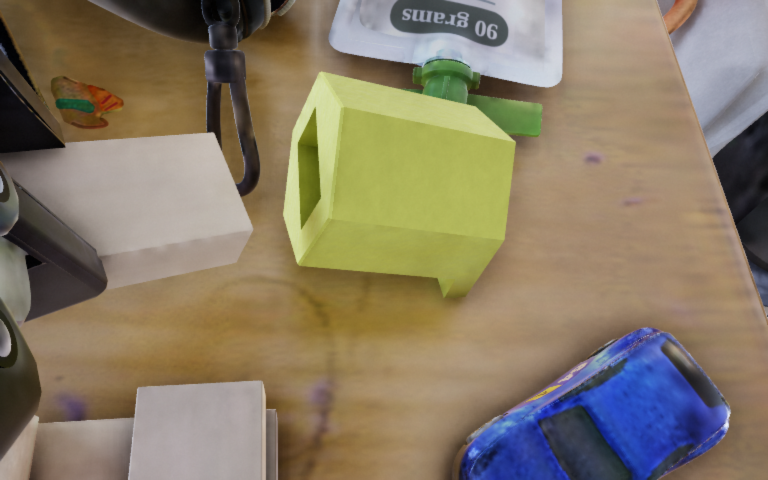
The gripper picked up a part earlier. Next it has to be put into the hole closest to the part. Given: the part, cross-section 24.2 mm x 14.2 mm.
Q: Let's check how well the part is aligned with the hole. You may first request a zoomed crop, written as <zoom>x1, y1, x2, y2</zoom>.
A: <zoom>10, 20, 420, 430</zoom>
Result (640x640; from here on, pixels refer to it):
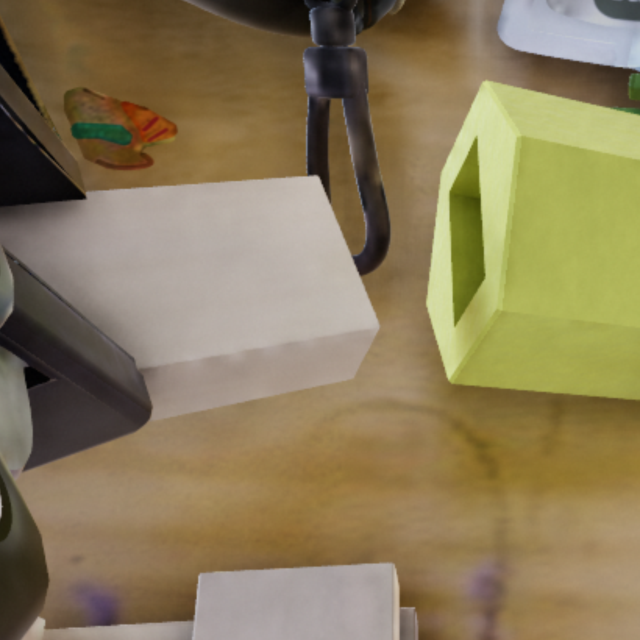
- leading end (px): (336, 278)
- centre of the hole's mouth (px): (465, 231)
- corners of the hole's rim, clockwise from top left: (477, 133), (485, 277), (453, 328), (448, 193)
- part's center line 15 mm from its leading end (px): (222, 294)
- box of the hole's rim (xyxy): [448, 133, 485, 328]
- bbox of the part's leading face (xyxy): [297, 174, 381, 379]
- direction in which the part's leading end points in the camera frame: [0.80, -0.17, 0.58]
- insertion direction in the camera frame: [0.91, 0.10, 0.40]
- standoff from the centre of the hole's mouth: 18.6 mm
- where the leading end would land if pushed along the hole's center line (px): (468, 295)
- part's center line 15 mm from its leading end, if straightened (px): (217, 263)

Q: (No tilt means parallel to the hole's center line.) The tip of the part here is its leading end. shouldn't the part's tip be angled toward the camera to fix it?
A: yes

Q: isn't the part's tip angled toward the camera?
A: no

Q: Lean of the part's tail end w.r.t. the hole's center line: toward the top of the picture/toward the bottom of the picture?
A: down

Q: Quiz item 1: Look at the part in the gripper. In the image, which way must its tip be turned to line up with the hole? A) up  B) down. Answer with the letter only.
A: B

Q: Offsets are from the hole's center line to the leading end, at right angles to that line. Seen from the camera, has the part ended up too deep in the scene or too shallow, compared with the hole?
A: Too shallow

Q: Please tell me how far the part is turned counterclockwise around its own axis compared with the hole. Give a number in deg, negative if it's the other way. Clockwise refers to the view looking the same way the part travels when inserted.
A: 3

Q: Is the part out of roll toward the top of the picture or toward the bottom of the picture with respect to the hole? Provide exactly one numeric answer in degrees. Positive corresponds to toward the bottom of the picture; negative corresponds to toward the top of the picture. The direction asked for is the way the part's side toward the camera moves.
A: -3
